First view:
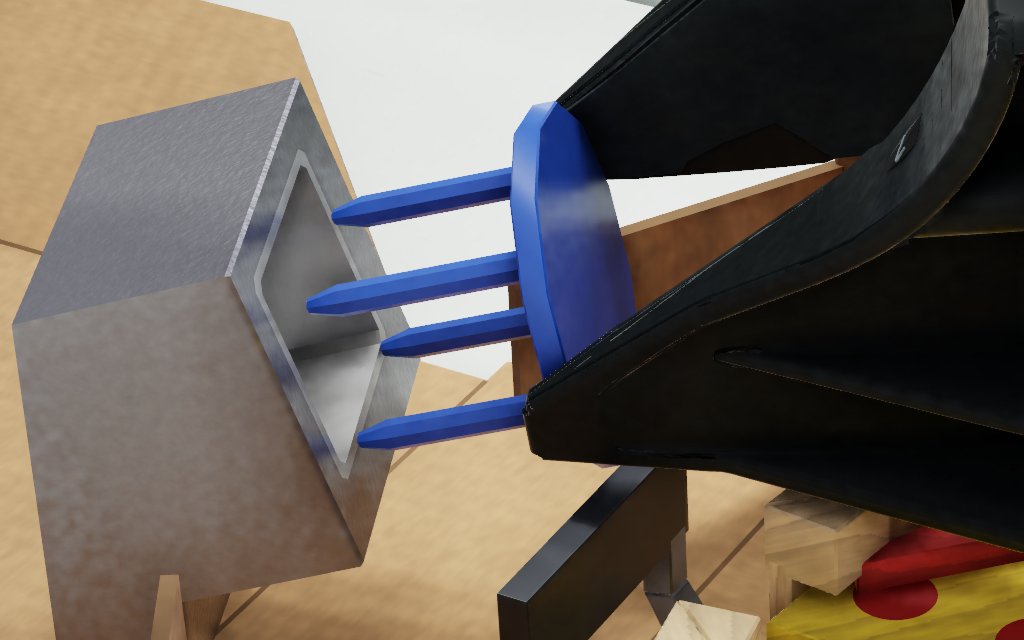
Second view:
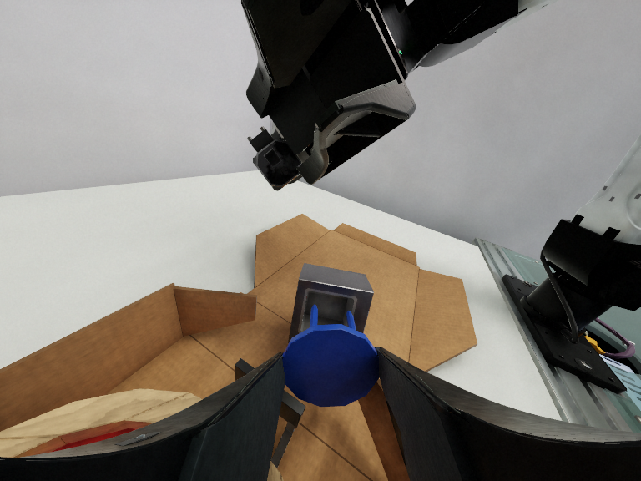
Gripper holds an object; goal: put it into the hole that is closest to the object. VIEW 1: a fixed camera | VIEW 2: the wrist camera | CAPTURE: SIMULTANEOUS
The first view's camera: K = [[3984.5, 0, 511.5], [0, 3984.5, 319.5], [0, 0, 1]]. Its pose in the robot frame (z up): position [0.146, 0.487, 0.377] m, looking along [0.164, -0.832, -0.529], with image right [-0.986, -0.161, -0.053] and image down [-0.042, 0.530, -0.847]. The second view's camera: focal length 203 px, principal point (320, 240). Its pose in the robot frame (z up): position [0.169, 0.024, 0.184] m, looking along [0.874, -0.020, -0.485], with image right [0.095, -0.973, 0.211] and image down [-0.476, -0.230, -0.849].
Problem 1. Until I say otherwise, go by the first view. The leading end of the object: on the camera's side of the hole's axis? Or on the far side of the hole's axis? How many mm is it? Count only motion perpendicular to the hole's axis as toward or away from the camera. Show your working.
The first view: leading end at (345, 328), hole at (322, 313)
The second view: leading end at (328, 323), hole at (326, 315)
Let g be the gap along the axis, d the offset away from the first view's camera, and s the offset downward in the first view
s ≈ 2.9 mm
In the first view it looks 2.7 mm out along the axis: 0.94 g + 0.35 d = 2.7
In the second view it looks 0.9 mm across the axis (right is positive): 0.74 d - 0.67 s = 0.9
Solving: g = 1.4 mm, d = 3.8 mm
Final answer: 3.8 mm to the far side
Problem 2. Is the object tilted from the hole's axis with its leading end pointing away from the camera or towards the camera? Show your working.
Leading end at (345, 328)
30 mm back along its center line: (539, 292)
If it were straight, that would be at (534, 286)
The difference has a component of 3.8 px away from the camera
At about 2.08 px/mm, that's 3.8 / 2.08 = 1.8 mm
Its back end leans asin(1.8 / 30) = 3° that way, so its leading end points towards the camera
Final answer: towards
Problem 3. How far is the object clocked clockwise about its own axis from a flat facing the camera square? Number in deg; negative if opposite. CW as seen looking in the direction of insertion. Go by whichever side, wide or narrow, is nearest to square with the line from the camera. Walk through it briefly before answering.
Across its leading end, its midline runs from (317, 253) to (372, 401)
Square to the camera, that would run from (328, 239) to (362, 417)
So it's rolled about 31° counterclockwise
Final answer: -31
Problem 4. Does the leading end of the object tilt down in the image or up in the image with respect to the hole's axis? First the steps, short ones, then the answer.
Leading end at (345, 328)
30 mm back along its center line: (539, 292)
If it were straight, that would be at (534, 286)
The difference has a component of 6.4 px down in the image
At about 6.87 px/mm, that's 6.4 / 6.87 = 0.9 mm
Its back end leans asin(0.9 / 30) = 2° that way, so its leading end points up in the image
Final answer: up
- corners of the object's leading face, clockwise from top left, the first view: (331, 205), (385, 351), (359, 453), (302, 304)
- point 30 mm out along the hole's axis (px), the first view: (512, 270)
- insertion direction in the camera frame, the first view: [-0.93, 0.20, 0.31]
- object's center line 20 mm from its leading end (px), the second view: (329, 344)
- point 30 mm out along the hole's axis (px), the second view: (326, 346)
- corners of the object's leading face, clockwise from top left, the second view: (313, 303), (350, 310), (342, 341), (306, 335)
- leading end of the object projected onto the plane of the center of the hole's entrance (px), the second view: (328, 321)
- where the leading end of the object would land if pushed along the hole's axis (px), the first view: (336, 330)
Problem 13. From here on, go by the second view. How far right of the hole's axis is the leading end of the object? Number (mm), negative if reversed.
0.9
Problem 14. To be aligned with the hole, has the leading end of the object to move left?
yes
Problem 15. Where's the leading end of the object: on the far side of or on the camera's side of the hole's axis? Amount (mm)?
4.8 mm to the far side
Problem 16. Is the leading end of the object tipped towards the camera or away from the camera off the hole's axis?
towards
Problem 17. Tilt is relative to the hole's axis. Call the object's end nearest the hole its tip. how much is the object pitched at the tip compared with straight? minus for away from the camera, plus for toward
+4°
